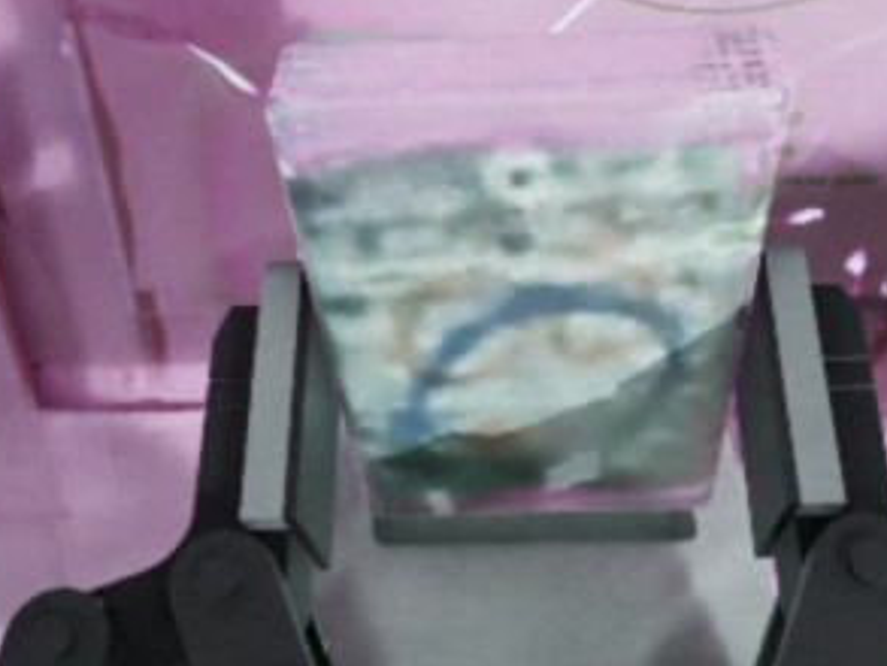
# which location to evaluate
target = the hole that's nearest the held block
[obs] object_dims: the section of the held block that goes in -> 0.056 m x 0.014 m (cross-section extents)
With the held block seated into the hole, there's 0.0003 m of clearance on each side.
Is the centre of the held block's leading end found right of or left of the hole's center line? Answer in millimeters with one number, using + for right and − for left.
-0.6
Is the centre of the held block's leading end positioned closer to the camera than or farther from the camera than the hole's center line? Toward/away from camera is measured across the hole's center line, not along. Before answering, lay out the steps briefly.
Leading end at (538, 483), hole at (535, 506)
Gap along the axis ≈ 9.2 mm
Pushed straight in, it lands at (529, 513)
Its miss has a component of 8.3 px closer to the camera
Scale that way ≈ 4.82 px/mm
Offset = 8.3 / 4.82 = 1.7 mm
So: Closer
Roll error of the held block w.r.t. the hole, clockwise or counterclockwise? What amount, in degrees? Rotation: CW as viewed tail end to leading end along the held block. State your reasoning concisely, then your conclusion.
Across its leading end, its midline runs from (372, 488) to (706, 478)
Matched to the hole, that would run from (372, 501) to (703, 465)
So it's rolled about 5° clockwise
So: Clockwise, 5°
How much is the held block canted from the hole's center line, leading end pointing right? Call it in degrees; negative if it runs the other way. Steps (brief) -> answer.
Leading end at (538, 483)
50 mm back along its center line: (531, 266)
If it were straight, that would be at (600, 268)
The difference has a component of 66.4 px left
At about 7.67 px/mm, that's 66.4 / 7.67 = 8.7 mm
Its tail end leans asin(8.7 / 50) = 10° that way, so its leading end points right
So: +10
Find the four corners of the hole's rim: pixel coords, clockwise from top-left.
(370, 472), (683, 470), (700, 540), (372, 545)
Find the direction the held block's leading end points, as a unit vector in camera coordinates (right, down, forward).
[0.05, 0.64, 0.77]
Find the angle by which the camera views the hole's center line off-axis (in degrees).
34°
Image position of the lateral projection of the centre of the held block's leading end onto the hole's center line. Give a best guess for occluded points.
(544, 476)
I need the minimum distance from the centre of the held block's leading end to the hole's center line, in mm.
1.8 mm
